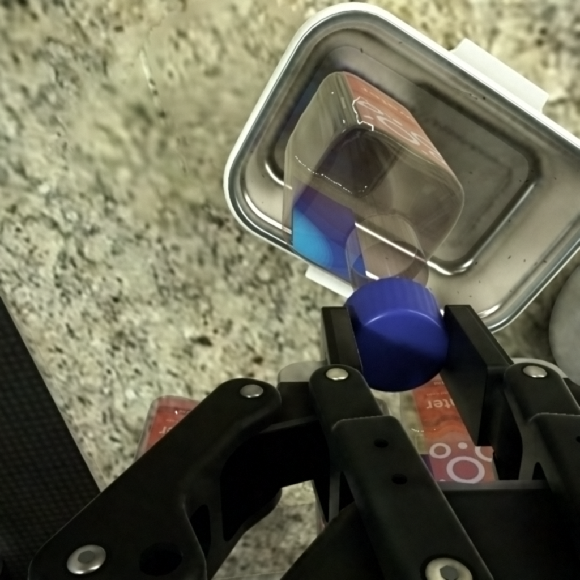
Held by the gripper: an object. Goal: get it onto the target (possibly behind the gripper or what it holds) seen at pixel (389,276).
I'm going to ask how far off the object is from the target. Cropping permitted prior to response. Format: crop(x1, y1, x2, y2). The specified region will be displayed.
crop(270, 200, 480, 410)
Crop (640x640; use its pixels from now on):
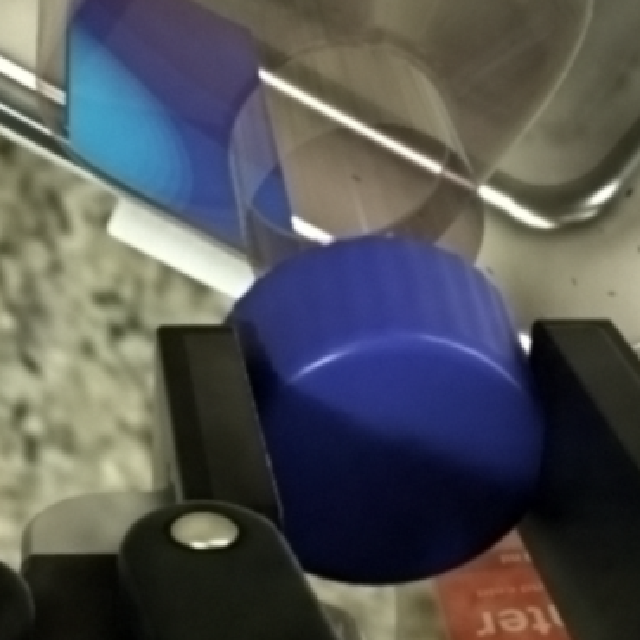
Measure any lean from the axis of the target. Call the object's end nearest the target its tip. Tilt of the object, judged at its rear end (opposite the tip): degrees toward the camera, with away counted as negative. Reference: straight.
-2°
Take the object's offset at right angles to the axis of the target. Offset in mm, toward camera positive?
-5 mm
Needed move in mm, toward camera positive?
5 mm
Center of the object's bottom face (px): (363, 368)
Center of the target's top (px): (365, 232)
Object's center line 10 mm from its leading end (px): (379, 427)
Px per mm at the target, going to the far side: 8.1
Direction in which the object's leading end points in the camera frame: [-0.01, -0.52, 0.85]
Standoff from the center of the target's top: 17 mm
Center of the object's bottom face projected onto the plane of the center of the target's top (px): (341, 282)
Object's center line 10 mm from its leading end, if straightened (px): (378, 425)
